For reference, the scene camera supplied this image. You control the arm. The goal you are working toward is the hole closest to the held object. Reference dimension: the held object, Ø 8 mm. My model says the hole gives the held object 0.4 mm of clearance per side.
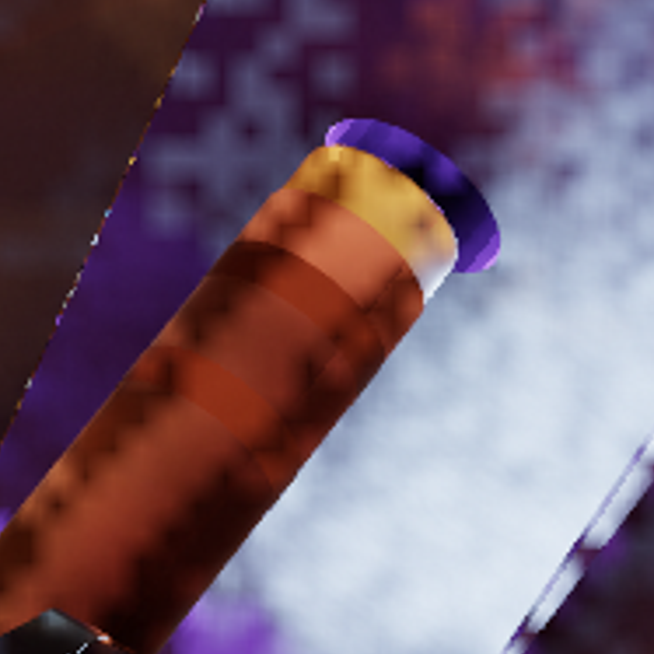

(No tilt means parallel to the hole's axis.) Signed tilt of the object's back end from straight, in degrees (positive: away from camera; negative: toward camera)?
+4°
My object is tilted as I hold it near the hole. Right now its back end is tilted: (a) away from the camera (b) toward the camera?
a
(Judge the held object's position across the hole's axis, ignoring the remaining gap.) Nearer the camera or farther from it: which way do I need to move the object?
Farther from it.
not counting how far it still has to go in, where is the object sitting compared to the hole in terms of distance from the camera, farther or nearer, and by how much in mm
nearer, 1.9 mm
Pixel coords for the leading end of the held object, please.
(385, 204)
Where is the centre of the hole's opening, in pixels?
(412, 196)
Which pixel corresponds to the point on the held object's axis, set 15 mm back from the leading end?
(178, 466)
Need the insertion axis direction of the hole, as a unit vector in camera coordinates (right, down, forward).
[0.57, -0.66, 0.49]
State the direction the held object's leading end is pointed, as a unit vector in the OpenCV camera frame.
[0.58, -0.69, 0.43]
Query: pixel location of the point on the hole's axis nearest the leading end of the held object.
(383, 231)
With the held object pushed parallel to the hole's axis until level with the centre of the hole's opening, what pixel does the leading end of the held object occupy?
(414, 169)
